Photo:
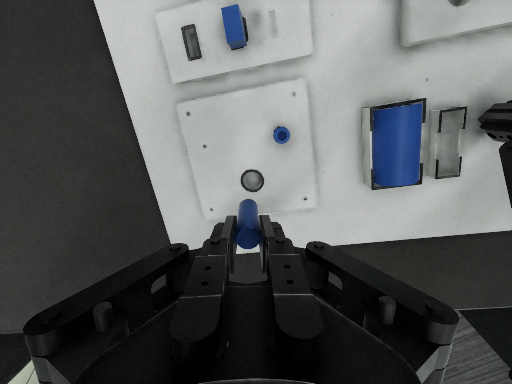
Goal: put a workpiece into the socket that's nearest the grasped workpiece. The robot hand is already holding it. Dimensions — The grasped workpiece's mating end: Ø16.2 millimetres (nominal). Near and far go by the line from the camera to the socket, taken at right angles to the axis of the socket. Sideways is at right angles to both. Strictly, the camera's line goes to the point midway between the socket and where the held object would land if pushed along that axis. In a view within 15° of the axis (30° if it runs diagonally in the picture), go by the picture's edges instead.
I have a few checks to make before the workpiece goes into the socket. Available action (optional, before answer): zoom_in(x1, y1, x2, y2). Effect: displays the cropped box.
zoom_in(200, 140, 310, 250)
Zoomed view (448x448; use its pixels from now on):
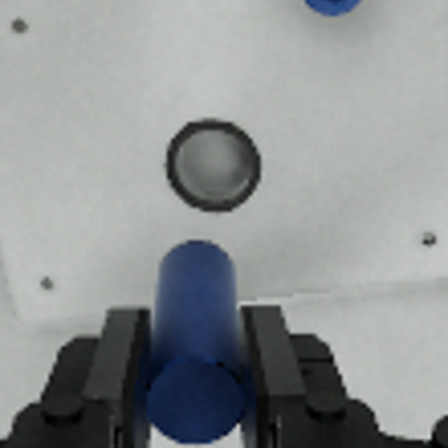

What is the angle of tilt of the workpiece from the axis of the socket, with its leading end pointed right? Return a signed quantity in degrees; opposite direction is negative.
-7

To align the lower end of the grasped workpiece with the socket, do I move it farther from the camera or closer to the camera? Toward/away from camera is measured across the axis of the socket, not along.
Closer

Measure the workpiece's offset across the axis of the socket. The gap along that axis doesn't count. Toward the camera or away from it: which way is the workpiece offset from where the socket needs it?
Away
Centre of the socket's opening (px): (213, 166)
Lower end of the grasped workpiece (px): (196, 275)
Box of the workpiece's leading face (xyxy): [157, 239, 235, 311]
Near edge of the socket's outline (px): (226, 132)
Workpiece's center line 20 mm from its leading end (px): (196, 318)
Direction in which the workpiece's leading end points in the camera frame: [-0.02, -0.33, 0.94]
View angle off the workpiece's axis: 23 degrees
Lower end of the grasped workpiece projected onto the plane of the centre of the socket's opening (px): (211, 235)
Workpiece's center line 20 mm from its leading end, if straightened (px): (182, 316)
